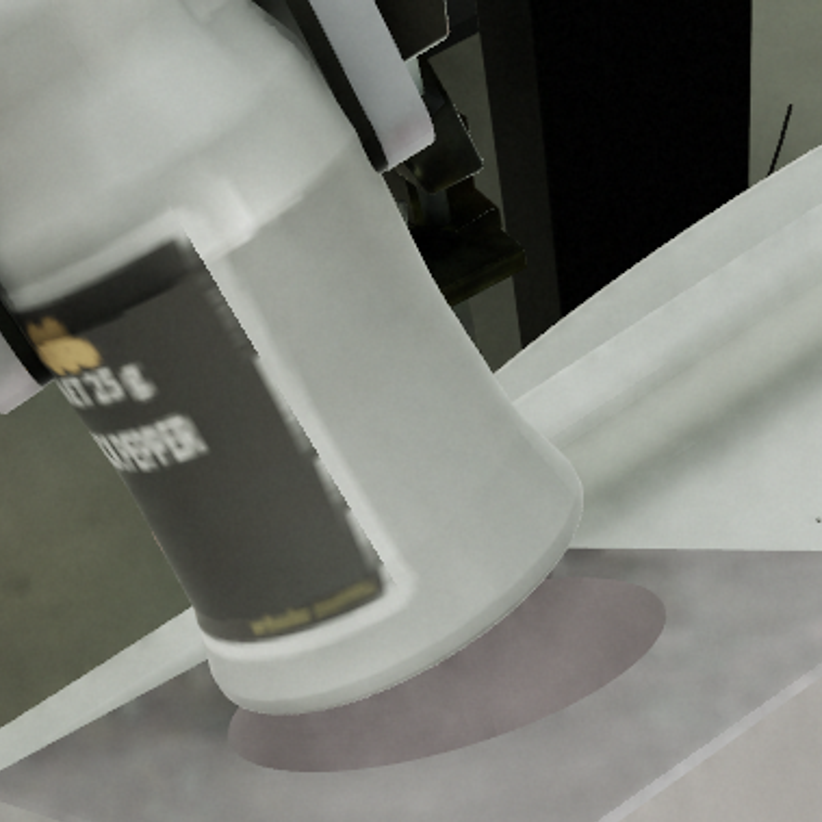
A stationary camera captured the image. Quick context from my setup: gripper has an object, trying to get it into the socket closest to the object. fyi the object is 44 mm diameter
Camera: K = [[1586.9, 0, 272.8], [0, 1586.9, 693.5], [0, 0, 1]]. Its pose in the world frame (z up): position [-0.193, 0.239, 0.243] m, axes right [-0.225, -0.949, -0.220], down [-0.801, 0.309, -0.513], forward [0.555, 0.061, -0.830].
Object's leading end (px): [397, 584]
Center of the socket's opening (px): [440, 666]
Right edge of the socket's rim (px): [659, 598]
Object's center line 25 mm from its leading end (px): [280, 389]
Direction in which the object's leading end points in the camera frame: [0.50, 0.76, 0.42]
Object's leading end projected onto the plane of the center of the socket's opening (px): [421, 660]

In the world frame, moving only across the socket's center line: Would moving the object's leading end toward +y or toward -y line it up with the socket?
-y

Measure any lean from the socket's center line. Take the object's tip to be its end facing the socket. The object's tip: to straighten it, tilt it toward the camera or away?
Toward, by 9°.

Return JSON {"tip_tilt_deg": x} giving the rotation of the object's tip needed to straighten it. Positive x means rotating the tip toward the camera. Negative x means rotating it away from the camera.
{"tip_tilt_deg": 9}

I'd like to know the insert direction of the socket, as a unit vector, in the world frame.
[-0.62, 0.00, -0.79]

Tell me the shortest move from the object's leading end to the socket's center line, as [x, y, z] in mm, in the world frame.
[-3.0, -1.7, 2.4]

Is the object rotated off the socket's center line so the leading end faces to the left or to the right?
Right

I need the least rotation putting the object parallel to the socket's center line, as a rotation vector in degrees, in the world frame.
[10, 8, -8]

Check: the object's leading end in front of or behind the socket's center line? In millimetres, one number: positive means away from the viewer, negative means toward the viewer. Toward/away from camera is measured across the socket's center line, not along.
3.7

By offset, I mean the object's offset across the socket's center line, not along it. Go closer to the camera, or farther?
Closer.
